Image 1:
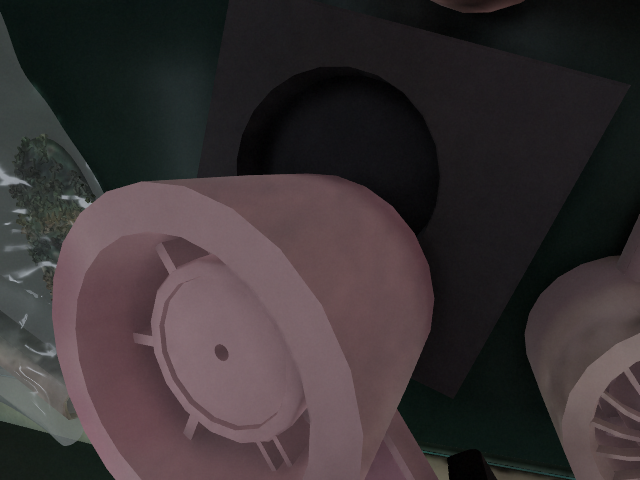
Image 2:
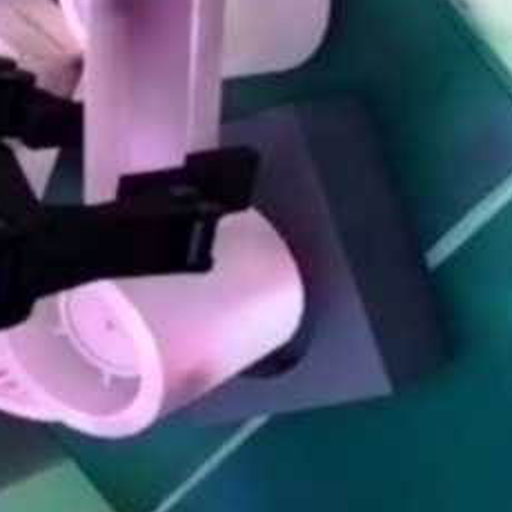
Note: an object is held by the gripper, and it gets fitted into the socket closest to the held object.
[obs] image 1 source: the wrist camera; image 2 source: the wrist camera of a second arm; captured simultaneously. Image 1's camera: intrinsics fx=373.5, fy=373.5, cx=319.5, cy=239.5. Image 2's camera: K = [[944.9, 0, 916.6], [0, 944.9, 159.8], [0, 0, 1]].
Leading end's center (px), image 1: (316,289)
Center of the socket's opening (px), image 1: (328,181)
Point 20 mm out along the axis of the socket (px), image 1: (302,190)
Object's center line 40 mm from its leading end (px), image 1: (209,360)
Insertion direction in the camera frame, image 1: [0.34, -0.25, 0.91]
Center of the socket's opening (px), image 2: (240,295)
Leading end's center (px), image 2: (223,271)
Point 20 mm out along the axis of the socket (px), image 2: (186,315)
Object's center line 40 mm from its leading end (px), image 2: (99,330)
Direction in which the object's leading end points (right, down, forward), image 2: [0.21, -0.31, 0.92]
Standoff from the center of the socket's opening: 21 mm
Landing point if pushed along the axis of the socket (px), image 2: (279,253)
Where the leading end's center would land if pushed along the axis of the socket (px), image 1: (340,264)
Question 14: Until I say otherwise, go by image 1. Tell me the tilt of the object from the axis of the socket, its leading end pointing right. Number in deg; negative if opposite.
7
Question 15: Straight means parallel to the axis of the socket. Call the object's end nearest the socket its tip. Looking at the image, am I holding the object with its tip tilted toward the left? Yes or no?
No
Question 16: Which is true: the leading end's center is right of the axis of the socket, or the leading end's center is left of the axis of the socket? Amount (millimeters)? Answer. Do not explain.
Right, 4 mm
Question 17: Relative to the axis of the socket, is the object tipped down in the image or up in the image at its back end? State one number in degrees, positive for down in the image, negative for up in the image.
-3
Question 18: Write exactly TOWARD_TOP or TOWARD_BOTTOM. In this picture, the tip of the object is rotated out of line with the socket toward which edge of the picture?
TOWARD_BOTTOM
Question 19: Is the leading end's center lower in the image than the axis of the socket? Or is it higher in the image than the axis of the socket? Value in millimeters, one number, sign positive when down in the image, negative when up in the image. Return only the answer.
26
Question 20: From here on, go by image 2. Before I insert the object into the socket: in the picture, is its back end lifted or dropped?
Dropped
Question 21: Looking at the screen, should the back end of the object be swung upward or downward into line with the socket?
upward
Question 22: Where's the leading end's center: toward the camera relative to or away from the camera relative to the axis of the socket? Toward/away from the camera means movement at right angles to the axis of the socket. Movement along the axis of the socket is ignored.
Toward
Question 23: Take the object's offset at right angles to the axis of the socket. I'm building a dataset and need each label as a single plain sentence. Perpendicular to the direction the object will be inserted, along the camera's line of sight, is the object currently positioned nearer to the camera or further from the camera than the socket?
It is positioned nearer to the camera.
